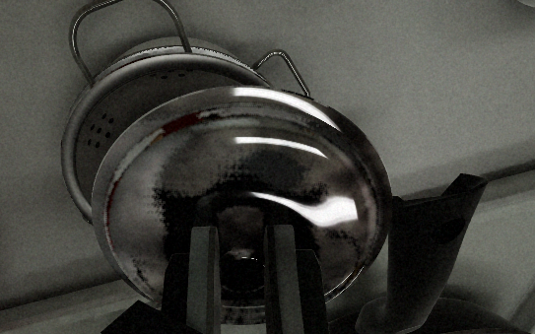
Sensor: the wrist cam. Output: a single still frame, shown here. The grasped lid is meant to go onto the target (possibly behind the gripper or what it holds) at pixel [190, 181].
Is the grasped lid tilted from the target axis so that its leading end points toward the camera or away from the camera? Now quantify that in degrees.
away, 5°
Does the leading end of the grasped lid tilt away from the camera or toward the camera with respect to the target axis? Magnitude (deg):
away, 5°
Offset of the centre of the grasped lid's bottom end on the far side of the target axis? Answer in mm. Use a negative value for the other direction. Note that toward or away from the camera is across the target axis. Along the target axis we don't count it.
-3.8
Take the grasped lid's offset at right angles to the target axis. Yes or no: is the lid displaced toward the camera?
Yes
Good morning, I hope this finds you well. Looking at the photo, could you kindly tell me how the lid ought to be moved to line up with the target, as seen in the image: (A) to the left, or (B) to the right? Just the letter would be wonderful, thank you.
A
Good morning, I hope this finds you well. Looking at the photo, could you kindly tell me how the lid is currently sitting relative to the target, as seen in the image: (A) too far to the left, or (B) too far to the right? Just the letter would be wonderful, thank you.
B
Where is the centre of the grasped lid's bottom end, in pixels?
(242, 236)
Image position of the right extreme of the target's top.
(305, 165)
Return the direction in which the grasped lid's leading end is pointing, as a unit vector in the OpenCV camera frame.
[-0.01, -0.65, 0.76]
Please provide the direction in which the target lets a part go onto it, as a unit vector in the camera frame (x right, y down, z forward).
[-0.15, -0.70, 0.70]
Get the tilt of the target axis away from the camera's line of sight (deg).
35°
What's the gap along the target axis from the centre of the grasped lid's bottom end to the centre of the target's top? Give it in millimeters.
40.6 mm
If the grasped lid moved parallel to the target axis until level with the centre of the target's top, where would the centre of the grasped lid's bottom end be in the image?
(227, 168)
